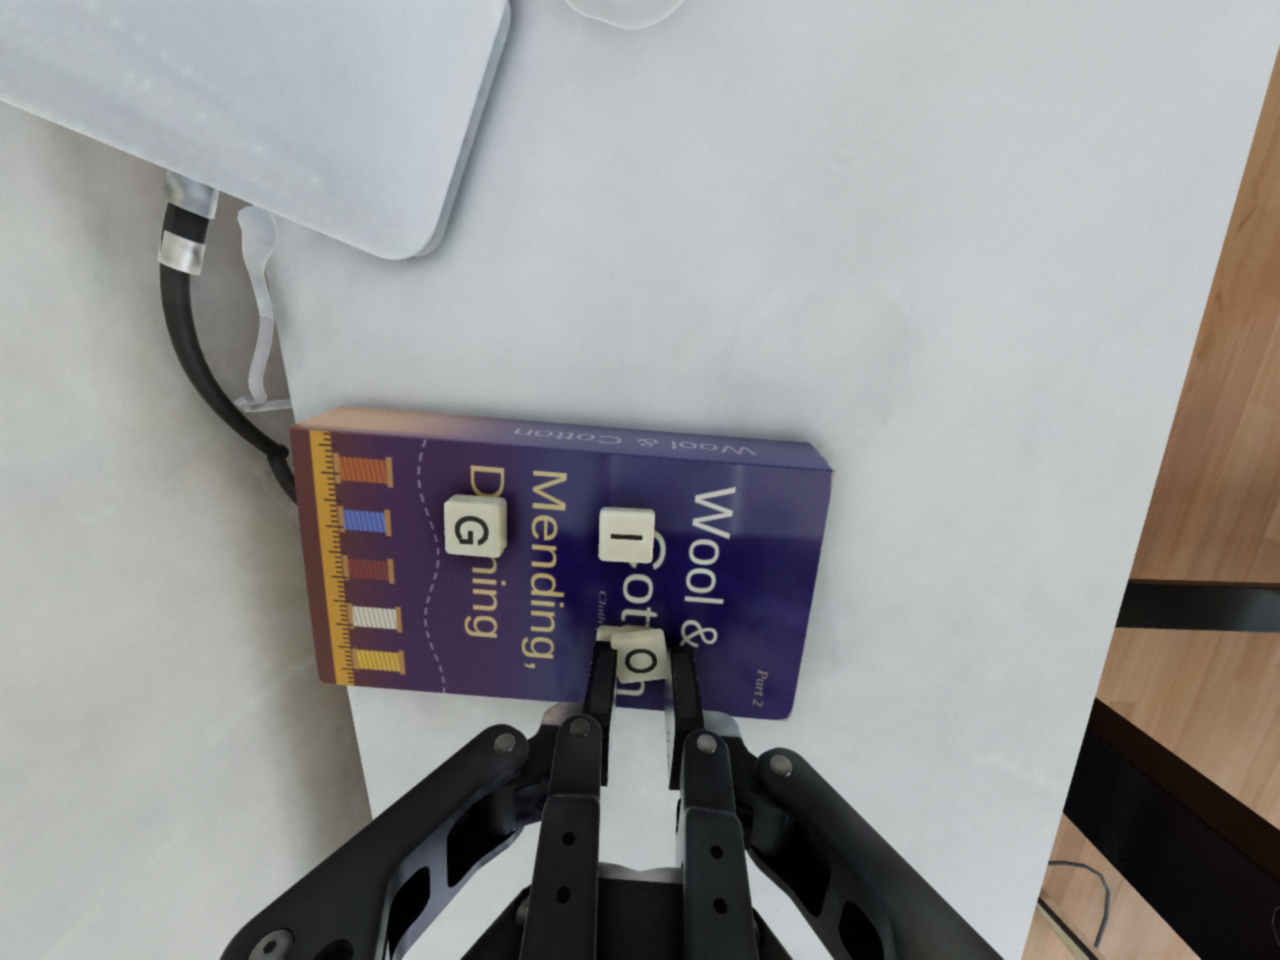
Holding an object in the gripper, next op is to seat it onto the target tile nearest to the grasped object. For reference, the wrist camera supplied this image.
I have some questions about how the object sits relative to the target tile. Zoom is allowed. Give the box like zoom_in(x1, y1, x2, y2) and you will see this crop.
zoom_in(530, 540, 710, 720)
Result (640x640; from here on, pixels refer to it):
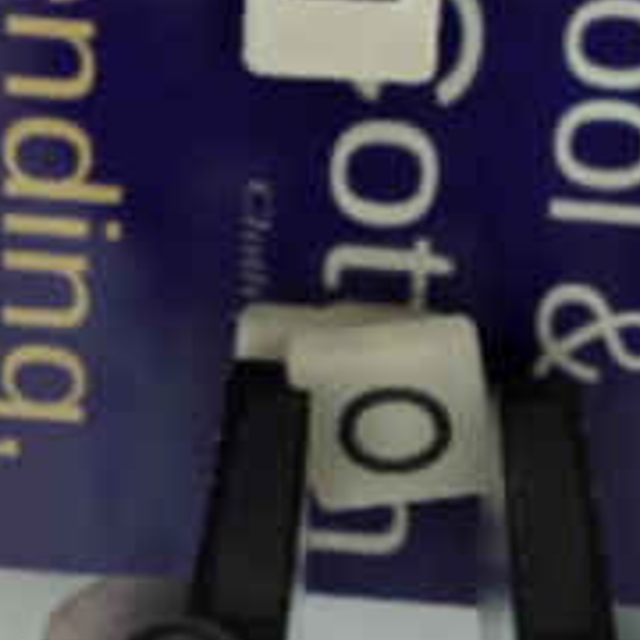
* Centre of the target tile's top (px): [323, 411]
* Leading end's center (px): [394, 400]
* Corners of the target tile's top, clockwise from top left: [236, 323], [422, 337], [407, 498], [227, 483]
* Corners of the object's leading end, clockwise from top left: [286, 334], [472, 311], [499, 464], [320, 485]
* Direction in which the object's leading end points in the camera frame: [0.02, -0.31, 0.95]
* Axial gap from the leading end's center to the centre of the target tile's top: 1.9 mm
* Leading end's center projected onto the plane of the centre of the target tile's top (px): [394, 388]
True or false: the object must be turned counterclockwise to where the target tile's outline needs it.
False
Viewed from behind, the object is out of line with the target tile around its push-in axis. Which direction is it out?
Counterclockwise
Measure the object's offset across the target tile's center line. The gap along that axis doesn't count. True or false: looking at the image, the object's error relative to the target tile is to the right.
True
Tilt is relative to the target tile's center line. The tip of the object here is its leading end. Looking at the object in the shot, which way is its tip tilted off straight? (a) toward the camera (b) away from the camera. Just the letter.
a
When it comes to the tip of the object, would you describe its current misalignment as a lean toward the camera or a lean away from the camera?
Toward
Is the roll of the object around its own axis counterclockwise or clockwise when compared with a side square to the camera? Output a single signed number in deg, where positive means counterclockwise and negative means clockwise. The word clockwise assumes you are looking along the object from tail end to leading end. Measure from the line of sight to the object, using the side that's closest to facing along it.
10.8
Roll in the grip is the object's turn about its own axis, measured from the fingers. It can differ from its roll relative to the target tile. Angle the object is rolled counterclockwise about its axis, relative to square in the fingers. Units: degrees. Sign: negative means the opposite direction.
14.0
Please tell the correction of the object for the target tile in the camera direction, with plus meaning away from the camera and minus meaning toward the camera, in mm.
+3.4 mm
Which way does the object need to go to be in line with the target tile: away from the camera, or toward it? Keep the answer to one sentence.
It needs to go away from the camera.
